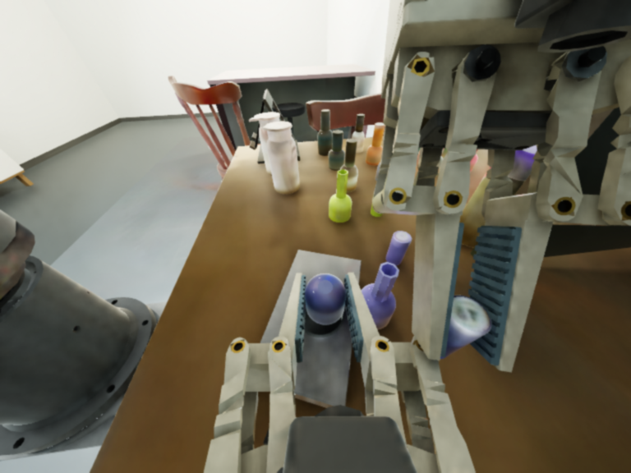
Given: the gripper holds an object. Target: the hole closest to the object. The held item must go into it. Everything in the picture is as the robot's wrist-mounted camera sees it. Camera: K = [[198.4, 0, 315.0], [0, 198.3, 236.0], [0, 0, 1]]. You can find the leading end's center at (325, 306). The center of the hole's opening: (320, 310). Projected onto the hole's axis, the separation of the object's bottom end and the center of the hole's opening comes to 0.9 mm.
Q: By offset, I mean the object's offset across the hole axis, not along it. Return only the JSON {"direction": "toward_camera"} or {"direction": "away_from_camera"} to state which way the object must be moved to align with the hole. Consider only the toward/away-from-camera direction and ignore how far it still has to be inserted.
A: {"direction": "toward_camera"}

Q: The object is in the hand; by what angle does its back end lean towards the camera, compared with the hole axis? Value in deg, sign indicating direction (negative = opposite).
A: +4

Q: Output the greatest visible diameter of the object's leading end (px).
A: 38

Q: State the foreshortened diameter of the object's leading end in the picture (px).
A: 37

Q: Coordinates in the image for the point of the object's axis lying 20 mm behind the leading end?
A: (325, 294)

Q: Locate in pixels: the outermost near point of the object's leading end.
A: (325, 325)

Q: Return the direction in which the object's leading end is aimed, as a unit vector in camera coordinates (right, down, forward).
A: [0.03, 0.66, 0.75]

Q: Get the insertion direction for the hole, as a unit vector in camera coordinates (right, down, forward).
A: [0.03, 0.71, 0.71]

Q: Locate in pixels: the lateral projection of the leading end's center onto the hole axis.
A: (320, 310)

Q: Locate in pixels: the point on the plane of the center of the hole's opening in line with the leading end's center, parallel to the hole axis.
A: (325, 306)
